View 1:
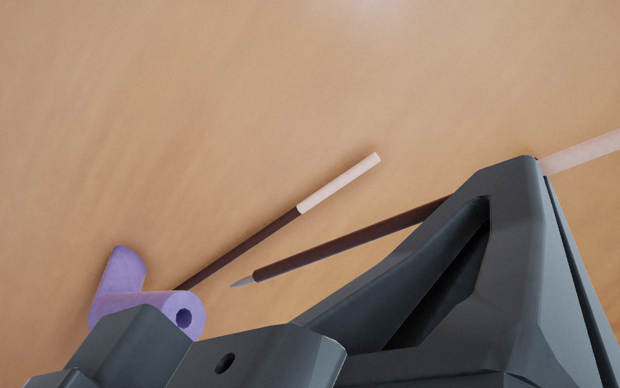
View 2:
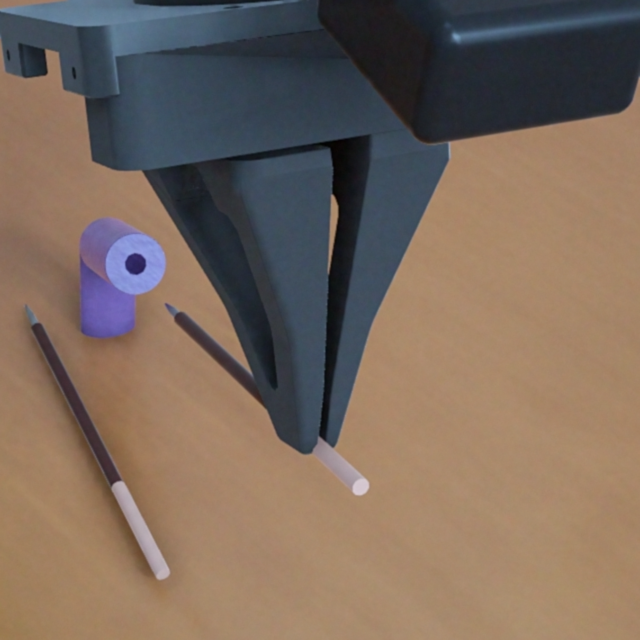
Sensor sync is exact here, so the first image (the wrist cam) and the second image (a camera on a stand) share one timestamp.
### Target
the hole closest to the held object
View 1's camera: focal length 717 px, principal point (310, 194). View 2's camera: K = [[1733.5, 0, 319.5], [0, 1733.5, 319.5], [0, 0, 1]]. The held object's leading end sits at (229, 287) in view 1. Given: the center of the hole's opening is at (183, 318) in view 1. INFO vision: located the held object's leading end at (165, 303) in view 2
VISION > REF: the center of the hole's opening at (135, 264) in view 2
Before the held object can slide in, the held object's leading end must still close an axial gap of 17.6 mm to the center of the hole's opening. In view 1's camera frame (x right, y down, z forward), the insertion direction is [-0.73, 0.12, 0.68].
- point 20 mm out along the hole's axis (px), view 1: (225, 318)
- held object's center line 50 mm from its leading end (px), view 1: (360, 237)
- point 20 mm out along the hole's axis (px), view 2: (150, 273)
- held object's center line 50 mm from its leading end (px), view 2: (235, 369)
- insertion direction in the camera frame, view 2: [-0.30, -0.16, 0.94]
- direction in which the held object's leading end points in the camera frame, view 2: [-0.42, -0.33, 0.84]
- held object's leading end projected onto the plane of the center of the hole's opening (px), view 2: (151, 294)
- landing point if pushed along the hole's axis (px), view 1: (193, 288)
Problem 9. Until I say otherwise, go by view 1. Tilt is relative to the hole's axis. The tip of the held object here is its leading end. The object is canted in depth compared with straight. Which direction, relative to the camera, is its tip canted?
Toward the camera
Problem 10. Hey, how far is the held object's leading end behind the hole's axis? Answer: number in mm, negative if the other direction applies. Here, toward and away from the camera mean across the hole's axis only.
3
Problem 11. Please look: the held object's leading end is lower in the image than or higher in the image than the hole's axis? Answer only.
higher
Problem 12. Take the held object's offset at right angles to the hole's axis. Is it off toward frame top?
Yes
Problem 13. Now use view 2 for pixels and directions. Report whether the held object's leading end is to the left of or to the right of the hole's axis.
right
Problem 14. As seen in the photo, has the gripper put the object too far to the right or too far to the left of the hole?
It has put it too far to the right.
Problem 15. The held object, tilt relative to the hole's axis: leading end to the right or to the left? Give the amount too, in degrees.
left, 8°
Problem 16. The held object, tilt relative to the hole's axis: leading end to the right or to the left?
left
